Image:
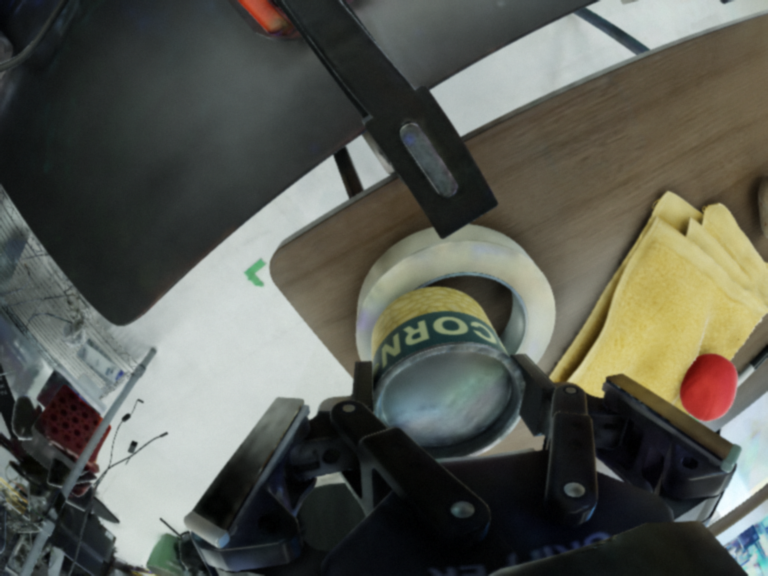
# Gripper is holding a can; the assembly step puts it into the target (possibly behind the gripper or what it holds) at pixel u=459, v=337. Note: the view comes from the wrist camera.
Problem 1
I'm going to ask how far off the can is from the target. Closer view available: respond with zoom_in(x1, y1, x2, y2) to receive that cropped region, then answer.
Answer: zoom_in(300, 190, 600, 490)
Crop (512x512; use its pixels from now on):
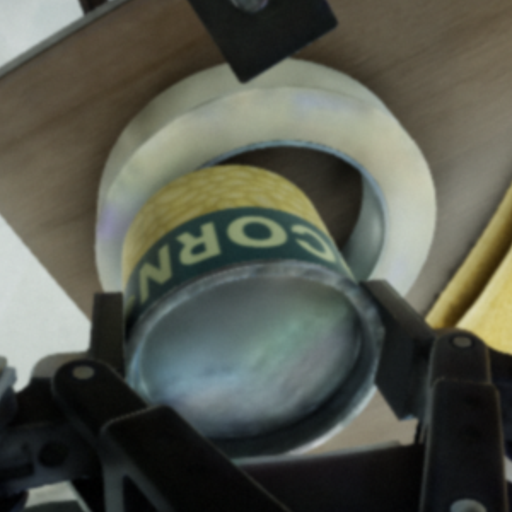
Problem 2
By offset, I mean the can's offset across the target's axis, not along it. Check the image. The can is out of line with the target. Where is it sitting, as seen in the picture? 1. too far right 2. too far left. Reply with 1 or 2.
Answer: 2
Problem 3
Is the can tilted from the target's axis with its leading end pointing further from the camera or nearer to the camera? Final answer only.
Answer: Further
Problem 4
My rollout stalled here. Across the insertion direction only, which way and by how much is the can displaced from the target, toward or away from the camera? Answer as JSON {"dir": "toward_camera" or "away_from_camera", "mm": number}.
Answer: {"dir": "toward_camera", "mm": 6}
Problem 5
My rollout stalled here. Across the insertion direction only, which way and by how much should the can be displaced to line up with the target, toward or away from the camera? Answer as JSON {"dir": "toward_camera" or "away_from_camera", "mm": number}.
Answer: {"dir": "away_from_camera", "mm": 6}
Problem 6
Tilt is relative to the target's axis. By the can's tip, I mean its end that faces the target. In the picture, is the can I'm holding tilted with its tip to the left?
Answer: Yes
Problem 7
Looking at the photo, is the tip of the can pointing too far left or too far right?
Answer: It's pointing too far left.
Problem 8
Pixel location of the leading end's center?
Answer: [224, 258]
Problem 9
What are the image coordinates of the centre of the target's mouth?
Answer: [272, 251]
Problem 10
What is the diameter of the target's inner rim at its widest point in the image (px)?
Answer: 236 px
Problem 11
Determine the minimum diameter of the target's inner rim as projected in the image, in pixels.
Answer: 186 px
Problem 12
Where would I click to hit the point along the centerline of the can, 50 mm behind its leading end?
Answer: [251, 363]
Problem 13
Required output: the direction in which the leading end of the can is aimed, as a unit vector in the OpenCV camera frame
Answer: [-0.03, -0.40, 0.92]
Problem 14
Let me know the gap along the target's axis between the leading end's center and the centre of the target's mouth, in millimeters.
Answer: 5 mm
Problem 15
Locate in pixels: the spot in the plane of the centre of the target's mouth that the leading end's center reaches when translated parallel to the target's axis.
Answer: [222, 249]
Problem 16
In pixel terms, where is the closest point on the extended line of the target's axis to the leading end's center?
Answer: [275, 260]
